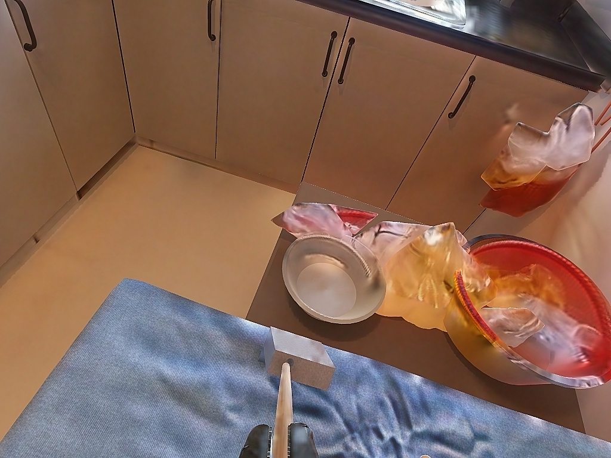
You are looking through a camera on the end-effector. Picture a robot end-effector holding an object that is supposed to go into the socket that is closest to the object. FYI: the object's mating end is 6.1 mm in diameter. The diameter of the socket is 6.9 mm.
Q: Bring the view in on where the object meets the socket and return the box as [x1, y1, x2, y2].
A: [230, 320, 330, 420]
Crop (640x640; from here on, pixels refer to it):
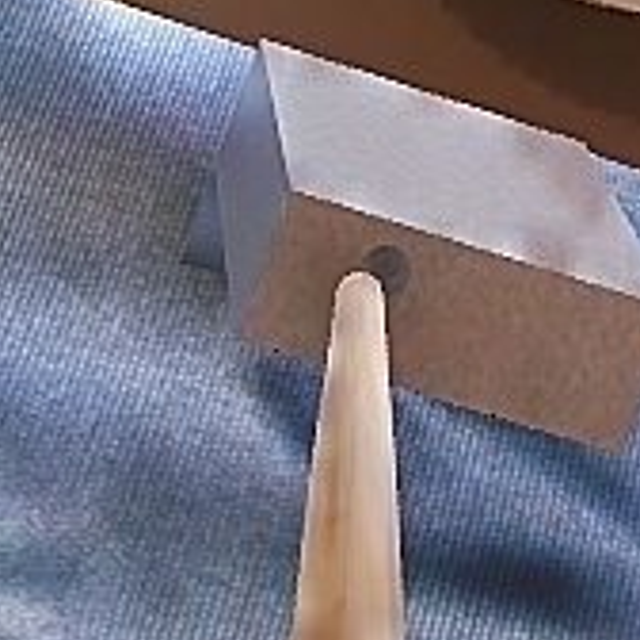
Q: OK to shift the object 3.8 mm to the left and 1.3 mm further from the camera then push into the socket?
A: Not yet. That move goes the wrong way. Swing the object's tail end 2° to the right and 16° further from the camera, pivoting on its leading end. Move the object 3.8 mm to the right and 1.3 mm further from the camera. Then guide it straight in.
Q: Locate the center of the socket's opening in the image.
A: (385, 272)
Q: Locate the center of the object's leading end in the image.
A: (359, 295)
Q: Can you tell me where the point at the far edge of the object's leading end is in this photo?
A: (365, 318)
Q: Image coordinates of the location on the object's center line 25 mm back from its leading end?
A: (358, 329)
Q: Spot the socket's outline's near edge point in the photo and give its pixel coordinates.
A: (378, 246)
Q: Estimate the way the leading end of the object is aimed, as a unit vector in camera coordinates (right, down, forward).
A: [-0.05, 0.22, 0.98]
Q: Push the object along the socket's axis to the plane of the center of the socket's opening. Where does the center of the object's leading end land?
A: (353, 271)
